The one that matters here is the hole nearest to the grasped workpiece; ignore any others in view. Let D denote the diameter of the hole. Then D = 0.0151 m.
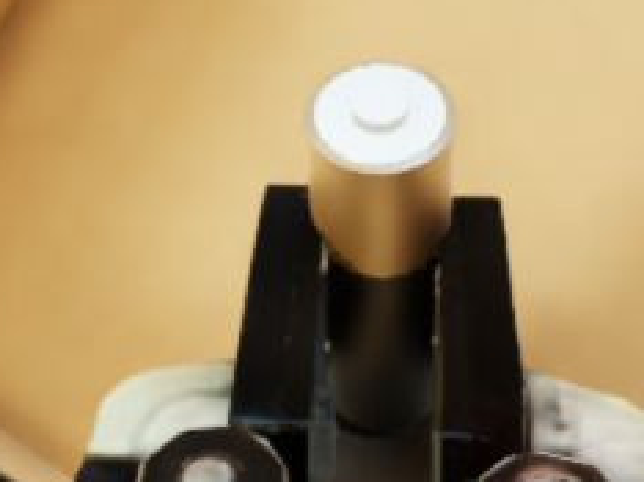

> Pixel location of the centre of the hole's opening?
(380, 397)
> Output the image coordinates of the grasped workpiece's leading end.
(382, 379)
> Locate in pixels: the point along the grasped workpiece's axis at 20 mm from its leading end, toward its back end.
(381, 284)
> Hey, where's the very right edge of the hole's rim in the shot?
(444, 396)
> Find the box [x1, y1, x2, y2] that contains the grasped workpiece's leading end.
[323, 329, 442, 432]
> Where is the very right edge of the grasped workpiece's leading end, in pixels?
(442, 379)
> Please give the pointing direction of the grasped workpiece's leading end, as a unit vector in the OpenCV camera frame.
[0.08, 0.64, 0.76]
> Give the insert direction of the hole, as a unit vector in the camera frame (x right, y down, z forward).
[0.07, 0.89, 0.46]
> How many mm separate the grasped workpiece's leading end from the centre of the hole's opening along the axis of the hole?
3 mm
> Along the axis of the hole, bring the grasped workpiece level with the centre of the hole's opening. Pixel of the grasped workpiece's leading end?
(383, 398)
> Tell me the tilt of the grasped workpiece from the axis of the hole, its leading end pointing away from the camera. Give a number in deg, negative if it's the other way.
23
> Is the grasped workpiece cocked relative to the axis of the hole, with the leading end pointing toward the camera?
No
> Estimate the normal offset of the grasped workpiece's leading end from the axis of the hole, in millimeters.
0 mm
